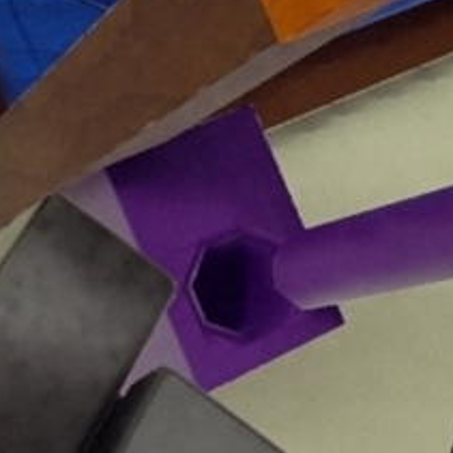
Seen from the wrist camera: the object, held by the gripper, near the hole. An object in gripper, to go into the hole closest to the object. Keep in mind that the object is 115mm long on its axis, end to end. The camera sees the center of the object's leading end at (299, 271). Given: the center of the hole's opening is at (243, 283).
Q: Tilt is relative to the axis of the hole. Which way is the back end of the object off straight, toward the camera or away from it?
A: Away from the camera, by 5.4°.
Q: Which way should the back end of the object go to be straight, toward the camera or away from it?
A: Toward the camera, by 5.4°.
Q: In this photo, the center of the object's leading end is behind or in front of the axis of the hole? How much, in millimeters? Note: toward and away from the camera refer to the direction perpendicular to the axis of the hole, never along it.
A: behind, 4.6 mm
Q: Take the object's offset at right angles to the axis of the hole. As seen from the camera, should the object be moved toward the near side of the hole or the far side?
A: near
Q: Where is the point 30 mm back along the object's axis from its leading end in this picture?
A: (420, 241)
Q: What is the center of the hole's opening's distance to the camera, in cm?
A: 20.8 cm
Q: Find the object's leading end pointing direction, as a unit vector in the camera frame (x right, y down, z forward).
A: [-0.56, 0.24, 0.79]
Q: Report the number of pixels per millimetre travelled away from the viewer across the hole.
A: 8.1
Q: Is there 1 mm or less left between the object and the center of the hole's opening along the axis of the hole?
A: no
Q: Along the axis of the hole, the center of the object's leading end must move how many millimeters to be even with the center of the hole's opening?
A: 7.3 mm
